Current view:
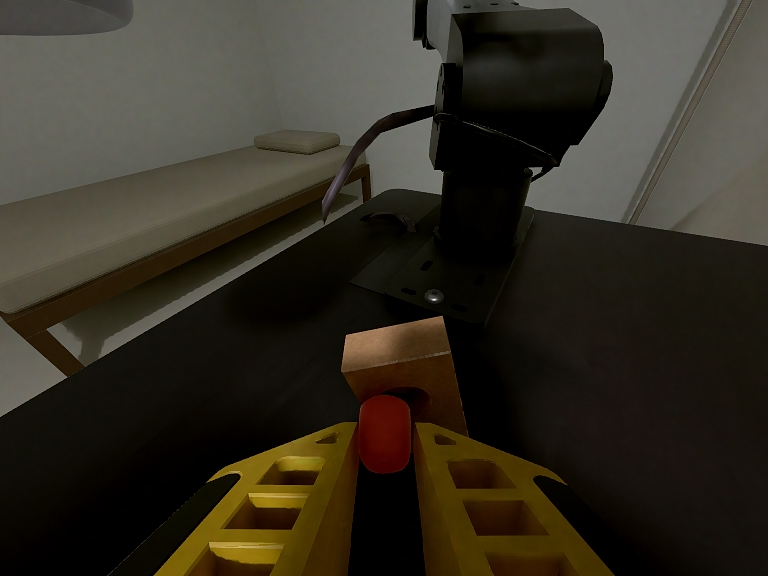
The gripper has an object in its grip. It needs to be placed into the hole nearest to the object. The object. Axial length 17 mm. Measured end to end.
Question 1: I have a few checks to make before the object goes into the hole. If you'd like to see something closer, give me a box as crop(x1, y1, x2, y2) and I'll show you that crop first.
crop(310, 340, 490, 520)
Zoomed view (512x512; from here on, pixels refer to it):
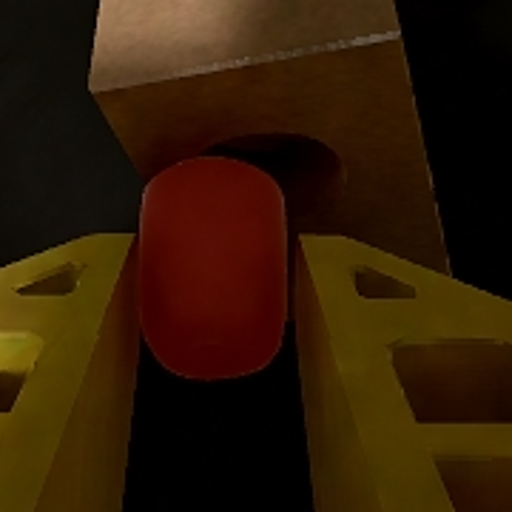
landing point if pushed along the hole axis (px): (213, 172)
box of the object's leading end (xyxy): [143, 153, 284, 241]
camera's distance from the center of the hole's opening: 10.5 cm
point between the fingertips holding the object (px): (212, 273)
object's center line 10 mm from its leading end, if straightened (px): (213, 289)
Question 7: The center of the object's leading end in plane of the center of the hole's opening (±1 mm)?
no
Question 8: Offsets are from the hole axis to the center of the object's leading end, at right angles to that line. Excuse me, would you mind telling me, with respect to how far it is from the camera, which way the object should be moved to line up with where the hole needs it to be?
Farther from the camera
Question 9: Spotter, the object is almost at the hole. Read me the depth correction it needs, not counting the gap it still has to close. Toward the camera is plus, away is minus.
-1.9 mm
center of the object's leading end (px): (213, 199)
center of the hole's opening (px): (266, 179)
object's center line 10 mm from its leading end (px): (212, 285)
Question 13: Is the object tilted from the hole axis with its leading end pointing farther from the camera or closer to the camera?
farther
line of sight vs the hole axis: 59 degrees
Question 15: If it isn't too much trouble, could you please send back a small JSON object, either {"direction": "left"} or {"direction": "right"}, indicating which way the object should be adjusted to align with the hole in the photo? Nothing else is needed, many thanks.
{"direction": "right"}
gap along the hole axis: 3.4 mm
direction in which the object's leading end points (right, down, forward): [0.01, -0.54, 0.84]
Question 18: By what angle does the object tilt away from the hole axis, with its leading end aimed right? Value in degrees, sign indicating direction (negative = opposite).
0
